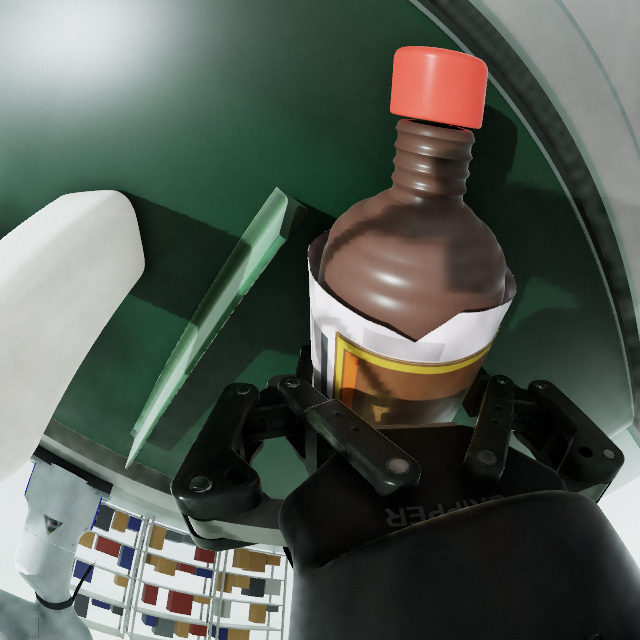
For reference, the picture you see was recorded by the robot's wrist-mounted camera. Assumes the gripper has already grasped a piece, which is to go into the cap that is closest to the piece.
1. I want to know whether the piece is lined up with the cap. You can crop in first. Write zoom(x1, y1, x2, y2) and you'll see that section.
zoom(240, 10, 570, 340)
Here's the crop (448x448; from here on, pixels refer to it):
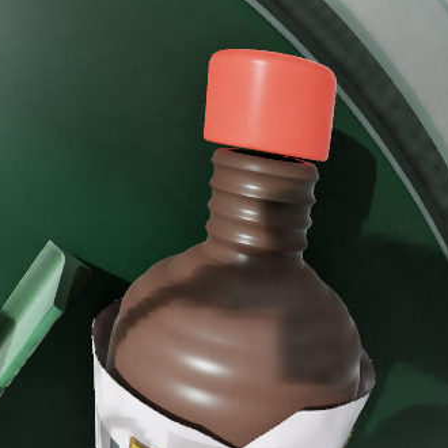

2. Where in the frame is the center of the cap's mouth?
[265, 147]

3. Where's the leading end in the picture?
[266, 155]

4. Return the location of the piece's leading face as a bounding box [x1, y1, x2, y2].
[214, 147, 319, 166]

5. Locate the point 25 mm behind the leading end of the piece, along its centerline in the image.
[253, 257]

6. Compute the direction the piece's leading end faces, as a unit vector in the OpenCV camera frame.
[0.00, -0.76, -0.65]

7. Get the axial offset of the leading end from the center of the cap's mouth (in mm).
1.7 mm

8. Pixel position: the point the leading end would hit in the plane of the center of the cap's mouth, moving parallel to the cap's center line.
[267, 148]

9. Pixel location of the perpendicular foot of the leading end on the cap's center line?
[264, 155]

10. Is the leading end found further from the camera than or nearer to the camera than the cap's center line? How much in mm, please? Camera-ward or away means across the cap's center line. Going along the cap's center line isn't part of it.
Can't tell exactly from this view: somewhere between 8.0 mm nearer and 18.0 mm further. I'd look again from closer, or from another side.

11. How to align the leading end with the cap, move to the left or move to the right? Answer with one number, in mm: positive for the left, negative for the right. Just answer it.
+0.4
